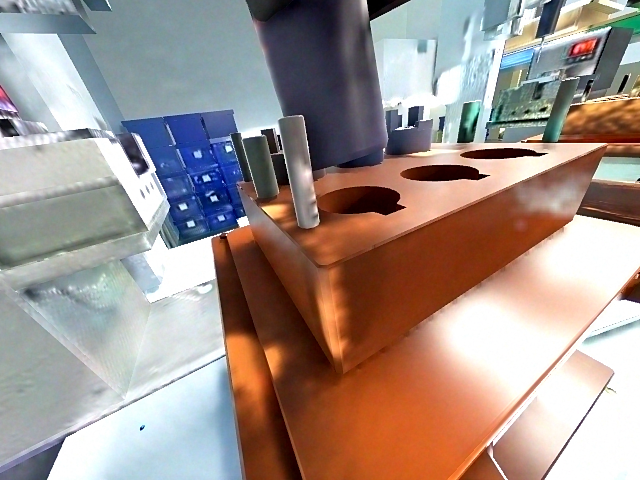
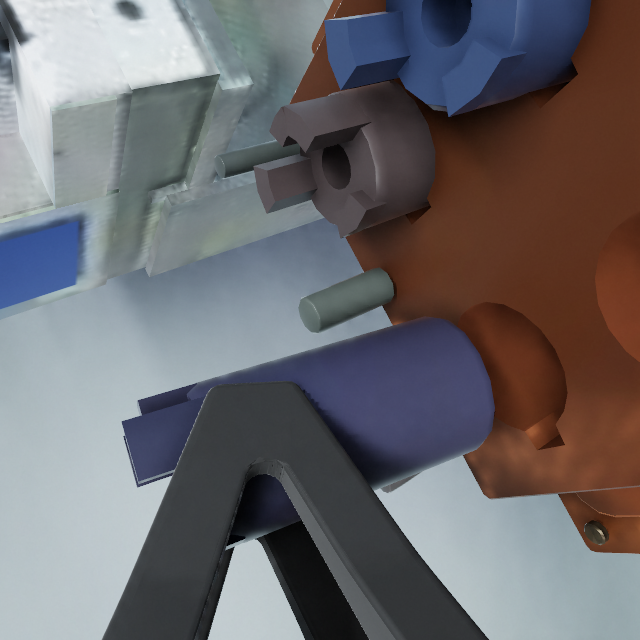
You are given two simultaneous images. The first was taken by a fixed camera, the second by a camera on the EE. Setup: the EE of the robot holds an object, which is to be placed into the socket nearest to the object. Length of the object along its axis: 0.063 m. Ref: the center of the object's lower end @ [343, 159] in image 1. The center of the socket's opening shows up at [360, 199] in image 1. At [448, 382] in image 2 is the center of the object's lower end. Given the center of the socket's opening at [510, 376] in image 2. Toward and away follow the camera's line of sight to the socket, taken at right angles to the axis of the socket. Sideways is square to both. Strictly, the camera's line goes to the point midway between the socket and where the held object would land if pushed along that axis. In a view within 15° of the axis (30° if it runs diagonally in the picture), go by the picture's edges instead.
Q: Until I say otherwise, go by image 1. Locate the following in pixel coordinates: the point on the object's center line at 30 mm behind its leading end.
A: [316, 48]
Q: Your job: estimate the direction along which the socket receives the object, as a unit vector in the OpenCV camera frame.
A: [0.14, 0.87, 0.48]
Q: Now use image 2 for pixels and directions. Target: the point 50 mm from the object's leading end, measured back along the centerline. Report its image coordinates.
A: [211, 463]
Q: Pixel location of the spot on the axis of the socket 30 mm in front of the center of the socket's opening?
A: [405, 440]
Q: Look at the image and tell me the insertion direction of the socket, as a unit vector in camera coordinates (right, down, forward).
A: [0.81, -0.35, 0.47]
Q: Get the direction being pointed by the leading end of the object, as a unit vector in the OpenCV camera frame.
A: [0.90, -0.25, 0.36]
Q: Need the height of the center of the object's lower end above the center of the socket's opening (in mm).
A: 13 mm
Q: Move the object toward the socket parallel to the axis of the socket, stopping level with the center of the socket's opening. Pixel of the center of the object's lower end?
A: [492, 357]
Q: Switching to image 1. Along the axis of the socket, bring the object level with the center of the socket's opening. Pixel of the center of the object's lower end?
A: [346, 197]
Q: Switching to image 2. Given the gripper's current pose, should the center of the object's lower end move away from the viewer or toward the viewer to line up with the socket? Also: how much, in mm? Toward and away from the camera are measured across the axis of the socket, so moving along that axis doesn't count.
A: Toward, 2 mm
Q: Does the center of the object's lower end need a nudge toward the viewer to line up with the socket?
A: Yes
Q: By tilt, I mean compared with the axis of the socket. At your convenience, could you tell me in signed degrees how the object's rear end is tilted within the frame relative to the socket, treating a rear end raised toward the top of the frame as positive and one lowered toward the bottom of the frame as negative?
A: +9°
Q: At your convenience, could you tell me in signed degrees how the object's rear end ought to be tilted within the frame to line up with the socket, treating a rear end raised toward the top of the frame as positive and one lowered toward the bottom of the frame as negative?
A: -9°
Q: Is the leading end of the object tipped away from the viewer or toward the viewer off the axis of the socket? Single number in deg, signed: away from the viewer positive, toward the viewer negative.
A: -5
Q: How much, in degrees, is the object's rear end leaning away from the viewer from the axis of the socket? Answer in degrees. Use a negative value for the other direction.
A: +5
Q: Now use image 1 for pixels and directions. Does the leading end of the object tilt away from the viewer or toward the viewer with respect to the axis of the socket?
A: Toward
